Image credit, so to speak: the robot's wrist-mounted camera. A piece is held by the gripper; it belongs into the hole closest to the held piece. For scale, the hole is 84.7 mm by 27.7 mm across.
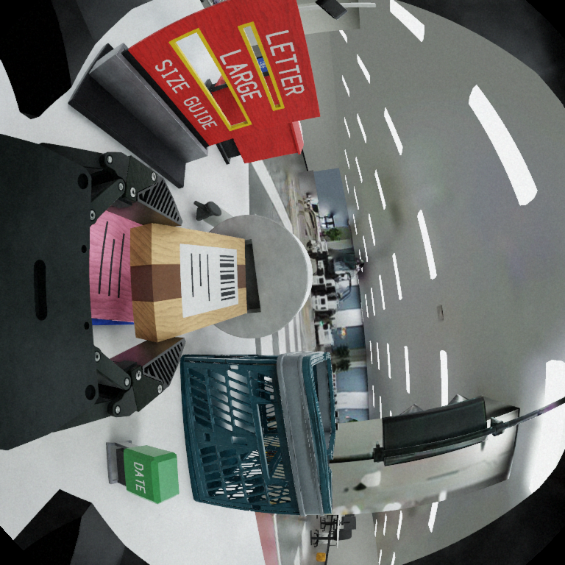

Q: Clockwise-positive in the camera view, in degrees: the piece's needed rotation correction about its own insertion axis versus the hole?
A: -6°
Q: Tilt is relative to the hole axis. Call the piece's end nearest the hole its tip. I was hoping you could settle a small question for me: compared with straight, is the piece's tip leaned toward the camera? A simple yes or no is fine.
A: Yes
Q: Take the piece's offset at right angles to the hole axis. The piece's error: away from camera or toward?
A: Away from the camera.
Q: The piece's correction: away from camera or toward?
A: Toward the camera.
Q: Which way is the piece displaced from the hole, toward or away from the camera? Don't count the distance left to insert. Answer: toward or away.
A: away
